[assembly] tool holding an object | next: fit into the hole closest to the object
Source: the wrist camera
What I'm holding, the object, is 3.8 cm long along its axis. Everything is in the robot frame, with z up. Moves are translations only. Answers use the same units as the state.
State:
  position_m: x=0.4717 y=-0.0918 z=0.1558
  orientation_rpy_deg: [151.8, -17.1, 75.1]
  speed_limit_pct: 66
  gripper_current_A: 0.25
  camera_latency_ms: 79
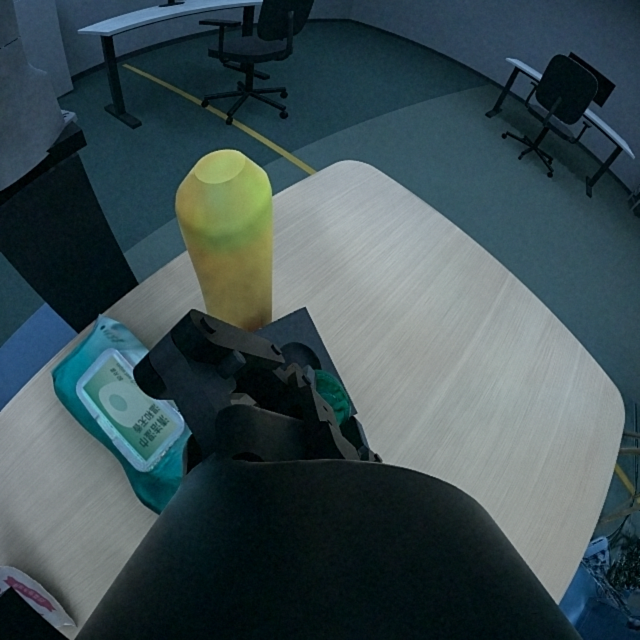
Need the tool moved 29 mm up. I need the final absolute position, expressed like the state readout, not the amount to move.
x=0.4717 y=-0.0918 z=0.1848
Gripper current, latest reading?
0.25 A
